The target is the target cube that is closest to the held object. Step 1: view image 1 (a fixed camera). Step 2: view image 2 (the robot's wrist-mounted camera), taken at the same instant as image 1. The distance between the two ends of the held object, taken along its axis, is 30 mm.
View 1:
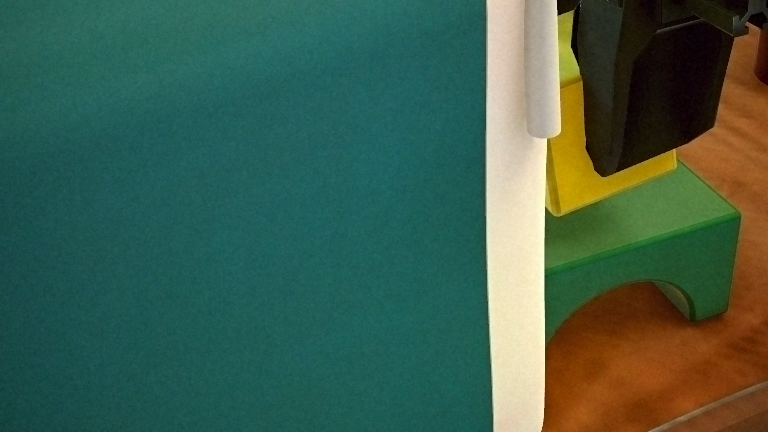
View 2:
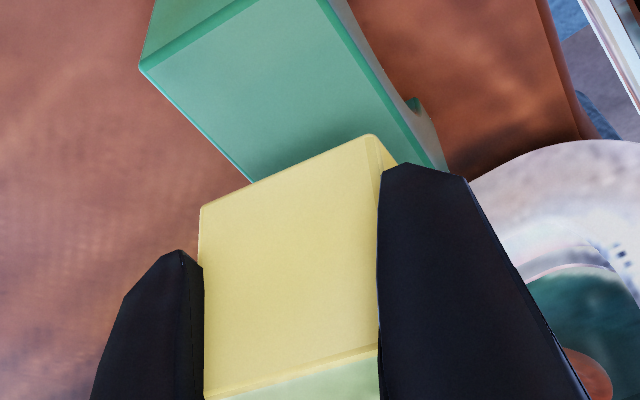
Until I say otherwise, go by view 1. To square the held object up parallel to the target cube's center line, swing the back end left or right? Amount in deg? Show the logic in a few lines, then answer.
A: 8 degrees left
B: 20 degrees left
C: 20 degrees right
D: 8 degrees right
Leading end at (584, 164)
30 mm back along its center line: (567, 41)
If it were straight, that would be at (588, 40)
The difference has a component of 21.3 px left
At about 4.98 px/mm, that's 21.3 / 4.98 = 4.3 mm
Its back end leans asin(4.3 / 30) = 8° that way, so its leading end points right
Final answer: D

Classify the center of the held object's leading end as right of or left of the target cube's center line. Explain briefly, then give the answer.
Leading end at (584, 164), target cube at (590, 213)
Gap along the axis ≈ 13.1 mm
Pushed straight on, it lands at (582, 212)
Its miss has a component of 8.1 px left
Scale that way ≈ 4.5 px/mm
Offset = 8.1 / 4.5 = 1.8 mm
Final answer: Left

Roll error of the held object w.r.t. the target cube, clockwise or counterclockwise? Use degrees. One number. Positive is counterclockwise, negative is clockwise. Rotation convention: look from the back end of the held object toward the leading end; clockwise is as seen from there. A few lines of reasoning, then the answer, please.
Across its leading end, its midline runs from (524, 187) to (642, 141)
Matched to the target cube, that would run from (524, 187) to (642, 140)
So it's rolled about 1° clockwise
Final answer: -1

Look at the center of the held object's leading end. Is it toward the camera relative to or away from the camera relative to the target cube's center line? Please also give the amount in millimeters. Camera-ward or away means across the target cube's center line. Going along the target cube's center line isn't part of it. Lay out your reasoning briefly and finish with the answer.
View 1: leading end at (584, 164), target cube at (590, 213)
View 2: leading end at (328, 215), target cube at (323, 153)
Let g be the gap along the axis, d the offset away from view 1's camera, and s the offset to the right in view 1
s ≈ -1.8 mm
In view 1 it looks 10.7 mm out along the axis: 0.81 g + 0.58 d = 10.7
In view 2 it looks -0.3 mm across the axis (right is positive): -1.0 d + 0.08 s = -0.3
Solving: g = 13.1 mm, d = 0.2 mm
Final answer: Away, 0.2 mm
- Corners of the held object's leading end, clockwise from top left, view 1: (496, 158), (608, 114), (679, 170), (555, 220)
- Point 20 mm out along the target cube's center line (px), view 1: (593, 137)
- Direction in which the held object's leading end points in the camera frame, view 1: [0.21, 0.81, 0.55]
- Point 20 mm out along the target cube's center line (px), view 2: (333, 241)
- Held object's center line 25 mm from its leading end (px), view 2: (344, 367)
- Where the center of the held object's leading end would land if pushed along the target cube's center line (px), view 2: (322, 161)
